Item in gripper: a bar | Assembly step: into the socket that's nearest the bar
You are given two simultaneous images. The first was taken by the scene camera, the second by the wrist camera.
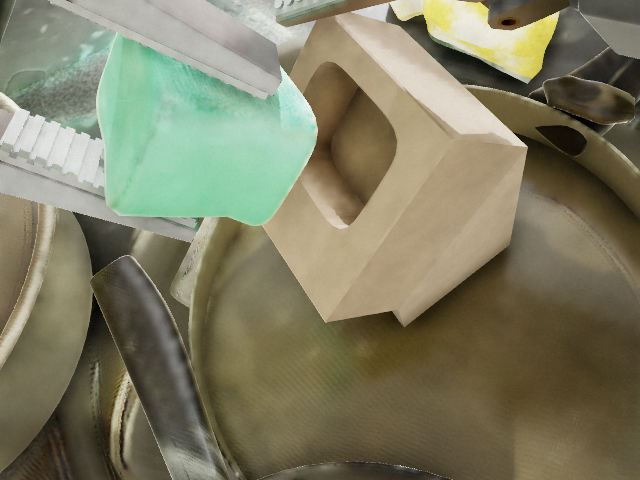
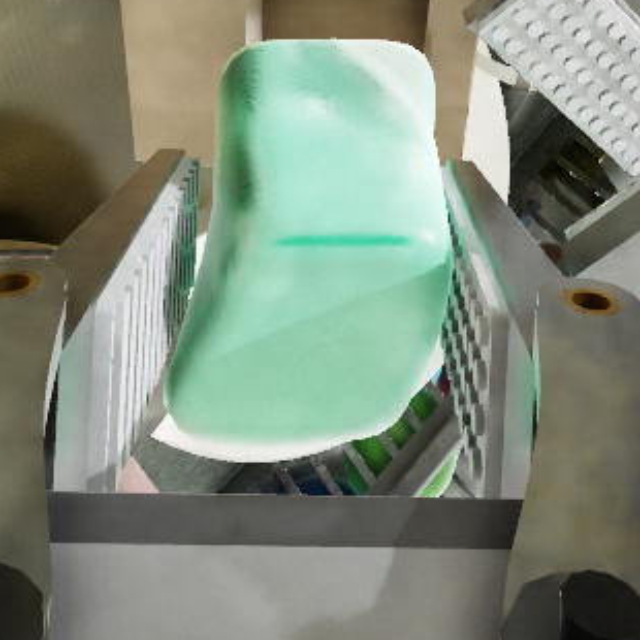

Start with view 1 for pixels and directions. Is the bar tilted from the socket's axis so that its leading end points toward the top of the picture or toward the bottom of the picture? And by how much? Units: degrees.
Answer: 4.9° down
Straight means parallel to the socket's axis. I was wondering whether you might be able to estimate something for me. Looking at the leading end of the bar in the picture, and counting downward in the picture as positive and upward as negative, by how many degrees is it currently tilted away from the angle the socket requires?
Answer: +4.9°
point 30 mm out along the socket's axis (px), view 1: [259, 138]
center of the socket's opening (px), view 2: [336, 56]
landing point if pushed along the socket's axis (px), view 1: [331, 141]
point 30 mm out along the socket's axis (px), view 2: [322, 153]
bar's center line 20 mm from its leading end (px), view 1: [199, 124]
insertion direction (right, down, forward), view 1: [0.74, -0.04, 0.67]
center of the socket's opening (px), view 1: [333, 144]
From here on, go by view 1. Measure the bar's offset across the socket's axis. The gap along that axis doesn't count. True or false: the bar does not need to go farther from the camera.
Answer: True
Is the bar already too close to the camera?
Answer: No
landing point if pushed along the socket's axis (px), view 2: [336, 49]
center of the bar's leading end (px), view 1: [258, 135]
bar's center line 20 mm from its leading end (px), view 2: [317, 223]
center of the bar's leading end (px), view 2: [322, 144]
